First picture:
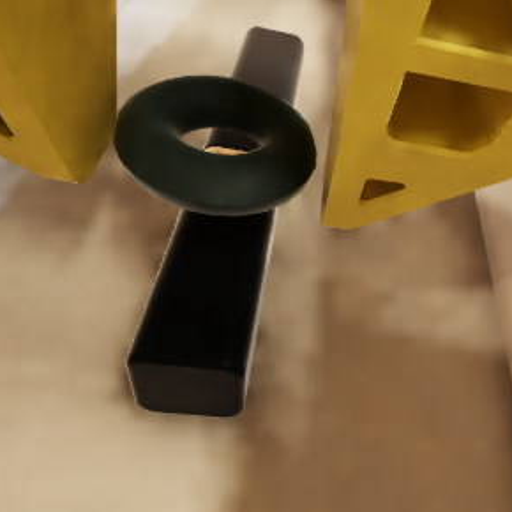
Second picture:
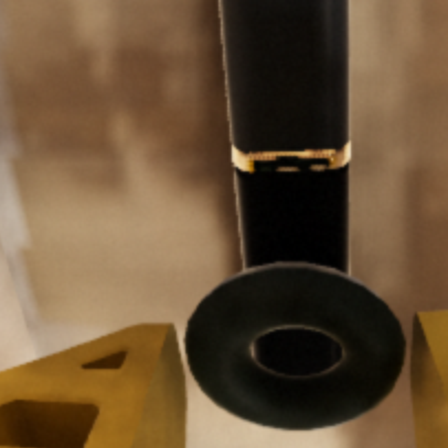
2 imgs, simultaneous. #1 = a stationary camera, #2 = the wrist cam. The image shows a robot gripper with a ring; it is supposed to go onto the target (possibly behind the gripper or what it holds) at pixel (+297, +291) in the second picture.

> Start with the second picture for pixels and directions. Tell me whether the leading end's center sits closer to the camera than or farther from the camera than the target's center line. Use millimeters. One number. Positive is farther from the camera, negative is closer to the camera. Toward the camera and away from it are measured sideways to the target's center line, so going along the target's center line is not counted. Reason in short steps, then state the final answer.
The second picture: leading end at (295, 334), target at (297, 291)
The first picture: leading end at (220, 161), target at (219, 235)
Let g be the gap along the axis, d the offset away from the second picture's camera, and s the offset to the right in the second picture
s ≈ -0.4 mm
In the second picture it looks 5.5 mm out along the axis: 0.69 g + 0.72 d = 5.5
In the first picture it looks 10.4 mm out along the axis: 0.72 g - 0.68 d - 0.14 s = 10.4
Solving: g = 11.3 mm, d = -3.2 mm
Final answer: -3.2
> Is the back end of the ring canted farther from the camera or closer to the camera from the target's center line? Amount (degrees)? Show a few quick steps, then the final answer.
If it were straight, the ring would be seen about 47° from end-on
It's seen about 45° from end-on
Its back end leans 47 - 45 = 2° closer to the camera, so its leading end points farther from the camera
Final answer: 2° closer
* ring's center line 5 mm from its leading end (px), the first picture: (220, 130)
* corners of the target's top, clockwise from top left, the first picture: (204, 143), (280, 156), (239, 367), (125, 356)
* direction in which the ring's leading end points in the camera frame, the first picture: [-0.23, 0.68, 0.70]
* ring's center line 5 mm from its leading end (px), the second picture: (296, 363)
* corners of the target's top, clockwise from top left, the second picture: (235, 156), (347, 152), (345, 390), (258, 393)
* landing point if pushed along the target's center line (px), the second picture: (294, 274)
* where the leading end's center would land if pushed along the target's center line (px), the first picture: (221, 221)
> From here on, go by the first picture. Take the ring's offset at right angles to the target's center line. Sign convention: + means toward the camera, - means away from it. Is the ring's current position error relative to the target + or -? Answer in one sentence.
The error is -.
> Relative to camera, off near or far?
Far
